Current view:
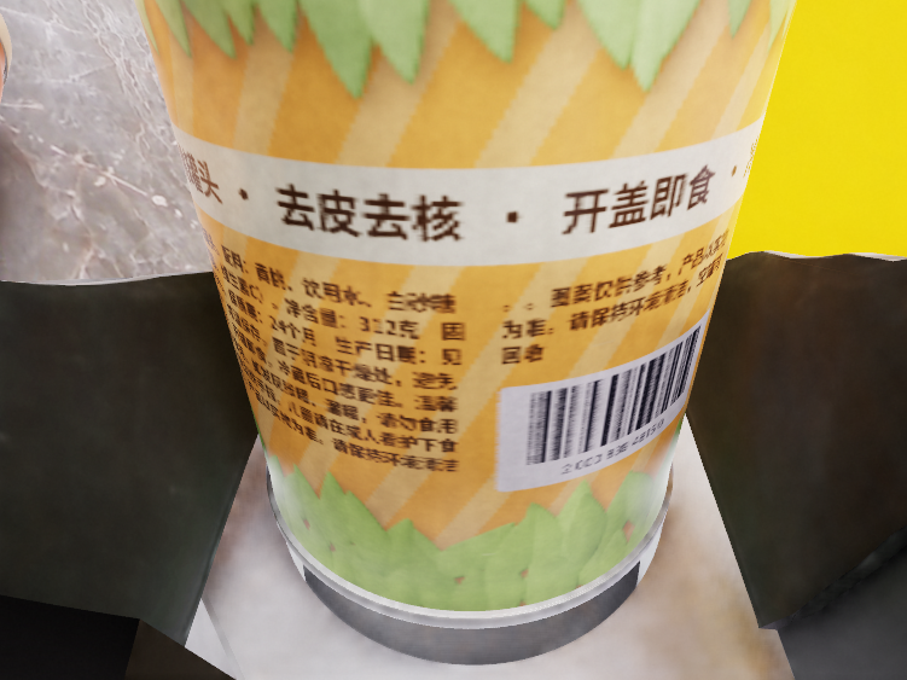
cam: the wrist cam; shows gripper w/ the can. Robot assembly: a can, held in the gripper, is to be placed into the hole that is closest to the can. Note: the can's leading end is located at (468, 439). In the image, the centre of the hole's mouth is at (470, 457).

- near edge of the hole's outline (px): (469, 665)
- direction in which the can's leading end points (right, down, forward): [0.02, 0.84, 0.55]
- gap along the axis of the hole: 6.7 mm
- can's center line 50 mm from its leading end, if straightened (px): (469, 223)
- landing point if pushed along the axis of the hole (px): (468, 459)
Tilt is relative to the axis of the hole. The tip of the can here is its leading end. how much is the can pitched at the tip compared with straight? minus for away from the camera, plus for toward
+10°
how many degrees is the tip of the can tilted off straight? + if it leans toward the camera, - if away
+10°
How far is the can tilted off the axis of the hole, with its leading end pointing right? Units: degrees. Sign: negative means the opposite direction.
1
